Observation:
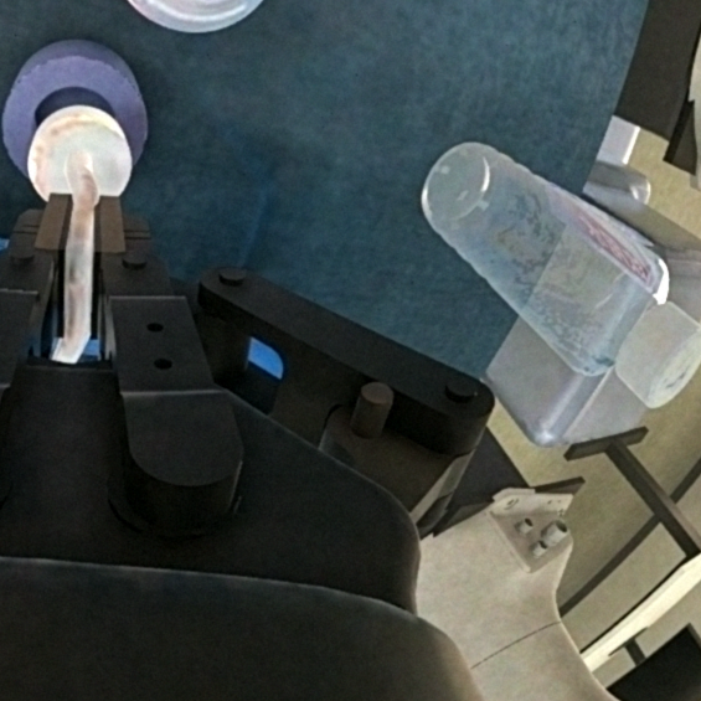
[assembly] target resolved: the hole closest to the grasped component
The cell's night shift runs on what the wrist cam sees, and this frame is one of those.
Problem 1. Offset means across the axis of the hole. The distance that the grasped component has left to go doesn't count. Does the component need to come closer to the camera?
No.
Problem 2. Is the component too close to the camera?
Yes.
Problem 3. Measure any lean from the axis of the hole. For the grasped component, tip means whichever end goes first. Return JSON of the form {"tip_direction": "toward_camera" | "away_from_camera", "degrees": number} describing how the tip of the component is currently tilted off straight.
{"tip_direction": "away_from_camera", "degrees": 5}
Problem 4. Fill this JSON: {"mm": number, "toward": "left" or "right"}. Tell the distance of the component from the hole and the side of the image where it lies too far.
{"mm": 2.1, "toward": "right"}
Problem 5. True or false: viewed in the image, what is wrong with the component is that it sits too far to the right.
True
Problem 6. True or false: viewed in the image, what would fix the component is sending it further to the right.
False
